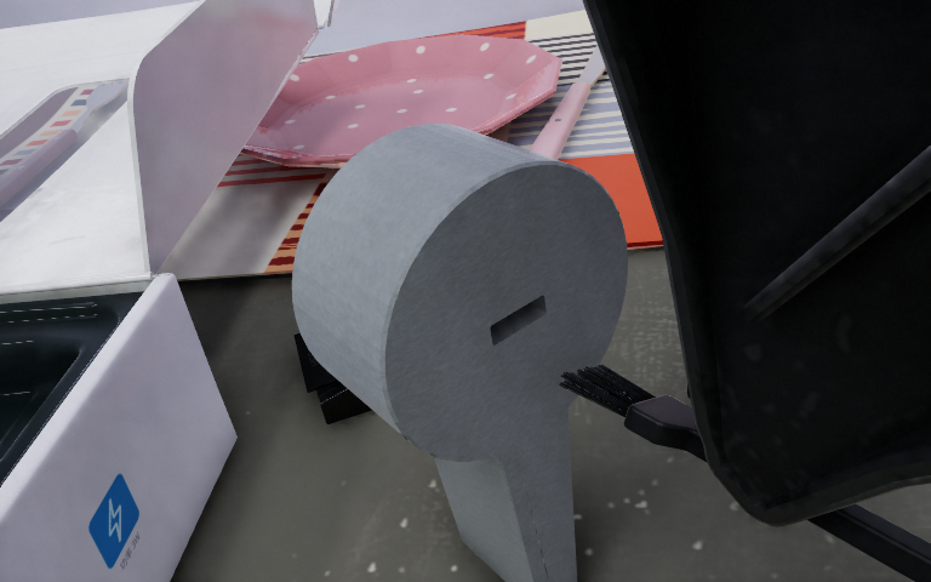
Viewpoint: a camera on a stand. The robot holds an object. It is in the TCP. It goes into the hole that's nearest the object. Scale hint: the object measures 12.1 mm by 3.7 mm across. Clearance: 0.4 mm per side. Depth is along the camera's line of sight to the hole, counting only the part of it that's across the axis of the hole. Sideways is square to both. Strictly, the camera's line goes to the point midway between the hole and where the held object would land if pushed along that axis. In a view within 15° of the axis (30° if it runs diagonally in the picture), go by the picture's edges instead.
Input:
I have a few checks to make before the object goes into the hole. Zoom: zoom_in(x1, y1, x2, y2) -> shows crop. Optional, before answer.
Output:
zoom_in(390, 170, 700, 480)
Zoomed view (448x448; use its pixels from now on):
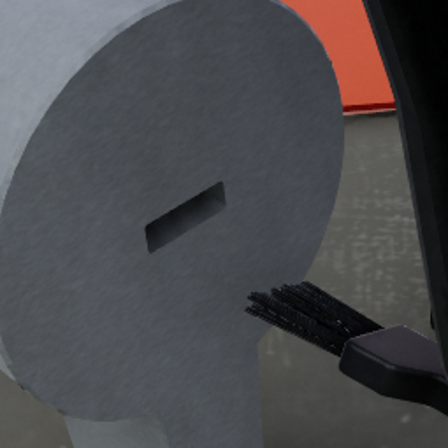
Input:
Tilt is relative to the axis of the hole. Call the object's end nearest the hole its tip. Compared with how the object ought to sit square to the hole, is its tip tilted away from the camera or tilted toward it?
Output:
Toward it
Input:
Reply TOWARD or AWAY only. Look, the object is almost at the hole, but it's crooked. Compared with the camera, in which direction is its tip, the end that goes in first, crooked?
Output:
TOWARD
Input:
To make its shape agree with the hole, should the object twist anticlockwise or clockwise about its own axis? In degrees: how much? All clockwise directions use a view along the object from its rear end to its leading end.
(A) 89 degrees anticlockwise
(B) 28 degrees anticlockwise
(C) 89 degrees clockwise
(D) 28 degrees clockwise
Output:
B
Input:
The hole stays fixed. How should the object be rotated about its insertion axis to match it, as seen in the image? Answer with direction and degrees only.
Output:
counterclockwise 28 degrees
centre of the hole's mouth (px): (186, 216)
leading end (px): (273, 293)
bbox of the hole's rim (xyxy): [143, 179, 226, 255]
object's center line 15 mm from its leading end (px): (384, 354)
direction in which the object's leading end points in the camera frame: [-0.70, -0.37, 0.61]
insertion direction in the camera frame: [-0.61, -0.35, 0.71]
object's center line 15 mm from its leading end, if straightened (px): (375, 353)
